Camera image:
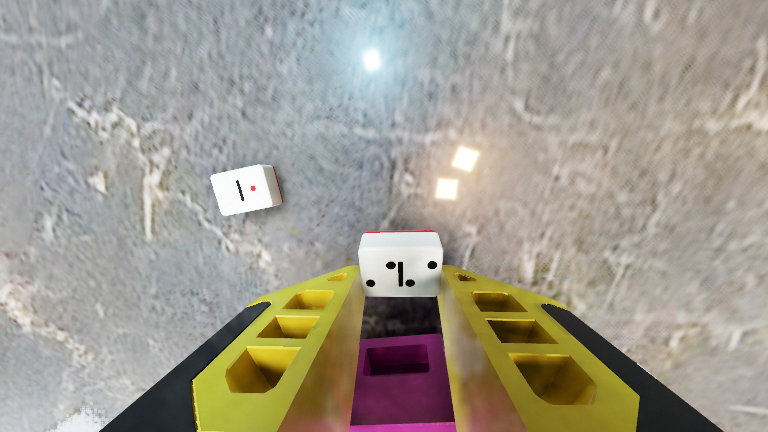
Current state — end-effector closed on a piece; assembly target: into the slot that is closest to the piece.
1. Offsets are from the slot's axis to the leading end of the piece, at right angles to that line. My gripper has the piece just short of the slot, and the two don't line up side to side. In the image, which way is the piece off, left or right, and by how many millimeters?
Right, 7.9 mm
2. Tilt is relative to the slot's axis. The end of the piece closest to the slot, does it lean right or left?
It leans left.
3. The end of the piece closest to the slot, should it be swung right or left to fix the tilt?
It should be swung right.
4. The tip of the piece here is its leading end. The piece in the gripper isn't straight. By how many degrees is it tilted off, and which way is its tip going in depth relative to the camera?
3.7°, tip away from the camera
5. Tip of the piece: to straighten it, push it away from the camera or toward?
Toward
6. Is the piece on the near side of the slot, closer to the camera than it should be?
Yes
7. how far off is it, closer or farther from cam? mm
closer, 1.3 mm
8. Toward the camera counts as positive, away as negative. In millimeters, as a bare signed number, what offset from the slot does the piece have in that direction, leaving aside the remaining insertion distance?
1.3
